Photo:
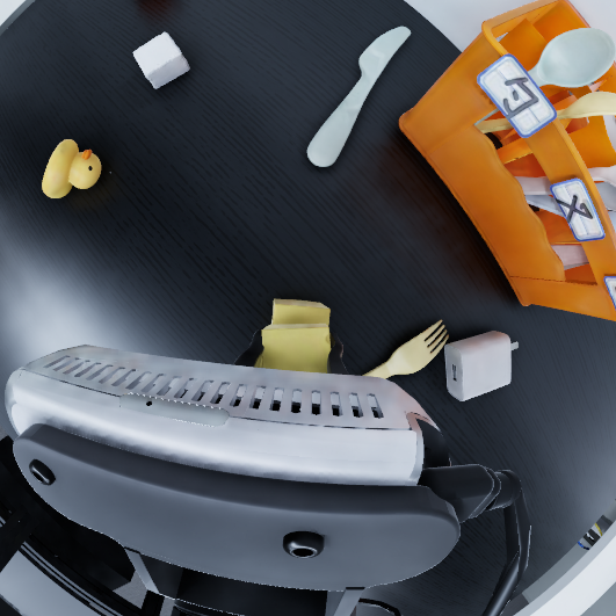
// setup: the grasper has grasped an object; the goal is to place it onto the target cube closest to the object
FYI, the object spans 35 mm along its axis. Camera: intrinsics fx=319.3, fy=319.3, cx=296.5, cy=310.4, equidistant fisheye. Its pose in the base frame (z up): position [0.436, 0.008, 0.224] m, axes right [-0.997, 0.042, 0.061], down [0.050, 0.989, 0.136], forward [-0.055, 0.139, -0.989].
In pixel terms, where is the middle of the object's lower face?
[299, 351]
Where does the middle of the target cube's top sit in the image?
[299, 333]
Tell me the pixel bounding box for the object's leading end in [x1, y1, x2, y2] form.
[269, 322, 327, 378]
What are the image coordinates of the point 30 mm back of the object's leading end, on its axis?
[297, 360]
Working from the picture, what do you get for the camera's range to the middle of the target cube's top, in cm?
19.4 cm
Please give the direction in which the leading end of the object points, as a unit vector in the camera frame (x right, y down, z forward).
[0.03, -0.03, 1.00]
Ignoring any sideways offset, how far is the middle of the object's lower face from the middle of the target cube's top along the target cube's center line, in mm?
Unclear when looking along the axis: probably 0 to 12 mm. A look from the side would settle it.
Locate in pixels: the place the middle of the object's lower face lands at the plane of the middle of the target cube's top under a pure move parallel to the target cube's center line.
[298, 349]
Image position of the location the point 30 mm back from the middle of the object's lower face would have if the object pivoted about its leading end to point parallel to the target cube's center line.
[303, 366]
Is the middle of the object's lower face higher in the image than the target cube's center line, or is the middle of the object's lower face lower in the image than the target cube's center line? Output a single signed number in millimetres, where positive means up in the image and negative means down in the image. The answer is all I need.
-9.7
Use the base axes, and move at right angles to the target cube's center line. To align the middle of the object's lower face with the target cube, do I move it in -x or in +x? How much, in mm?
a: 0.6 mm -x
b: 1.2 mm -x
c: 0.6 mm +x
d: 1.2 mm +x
b
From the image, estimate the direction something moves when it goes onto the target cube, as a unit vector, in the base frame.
[0.00, 0.00, -1.00]
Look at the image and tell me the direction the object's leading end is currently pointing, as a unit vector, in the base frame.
[-0.09, 0.11, -0.99]
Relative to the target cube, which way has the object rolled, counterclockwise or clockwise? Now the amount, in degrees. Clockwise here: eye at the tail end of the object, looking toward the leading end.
Counterclockwise, 7°
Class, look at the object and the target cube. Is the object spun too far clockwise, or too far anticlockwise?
anticlockwise
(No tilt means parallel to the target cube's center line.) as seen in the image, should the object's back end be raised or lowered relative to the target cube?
it should be lowered.
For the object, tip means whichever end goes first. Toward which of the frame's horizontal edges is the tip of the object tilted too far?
Toward the bottom edge
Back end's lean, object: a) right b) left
b
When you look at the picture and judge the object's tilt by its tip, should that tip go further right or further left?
The tip should go further left.
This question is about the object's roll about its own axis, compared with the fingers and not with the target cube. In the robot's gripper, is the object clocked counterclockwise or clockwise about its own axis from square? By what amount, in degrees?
Counterclockwise, 7°
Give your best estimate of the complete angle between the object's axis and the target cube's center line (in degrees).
8°
